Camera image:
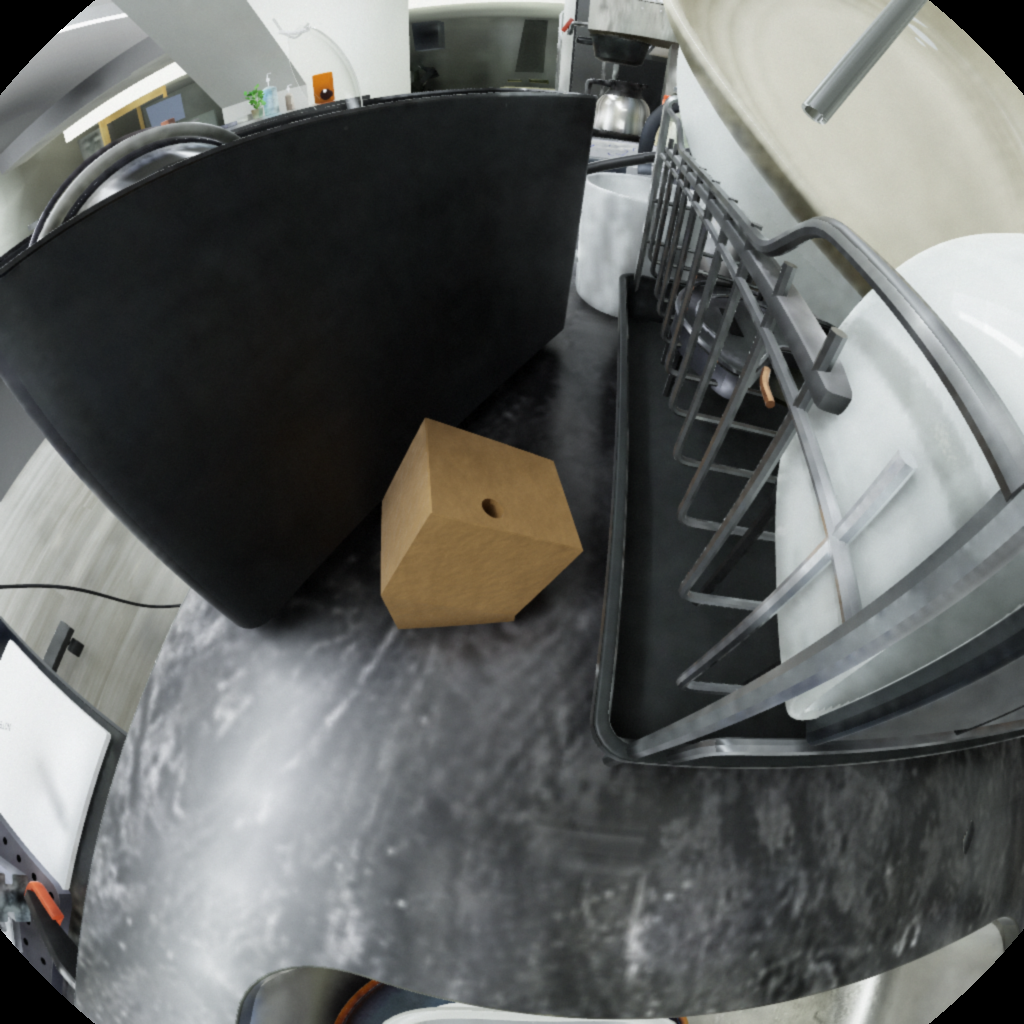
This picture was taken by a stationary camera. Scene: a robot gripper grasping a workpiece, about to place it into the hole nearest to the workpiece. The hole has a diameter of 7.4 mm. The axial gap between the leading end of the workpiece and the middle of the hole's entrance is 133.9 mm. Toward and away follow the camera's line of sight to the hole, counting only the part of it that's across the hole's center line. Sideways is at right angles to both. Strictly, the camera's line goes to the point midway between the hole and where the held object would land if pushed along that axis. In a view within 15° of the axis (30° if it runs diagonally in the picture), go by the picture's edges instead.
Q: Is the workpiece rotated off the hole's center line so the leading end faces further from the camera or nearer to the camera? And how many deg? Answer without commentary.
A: nearer, 2°
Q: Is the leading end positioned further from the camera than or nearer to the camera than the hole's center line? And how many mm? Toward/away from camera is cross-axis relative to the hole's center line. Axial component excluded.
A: further, 1.8 mm
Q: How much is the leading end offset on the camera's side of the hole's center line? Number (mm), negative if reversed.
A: -1.8
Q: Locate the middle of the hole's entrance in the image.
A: (493, 508)
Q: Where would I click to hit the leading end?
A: (814, 113)
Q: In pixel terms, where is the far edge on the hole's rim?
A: (497, 502)
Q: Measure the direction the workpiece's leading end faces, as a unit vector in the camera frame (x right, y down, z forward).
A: [-0.53, 0.64, 0.56]
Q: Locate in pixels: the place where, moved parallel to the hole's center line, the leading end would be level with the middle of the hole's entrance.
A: (500, 509)
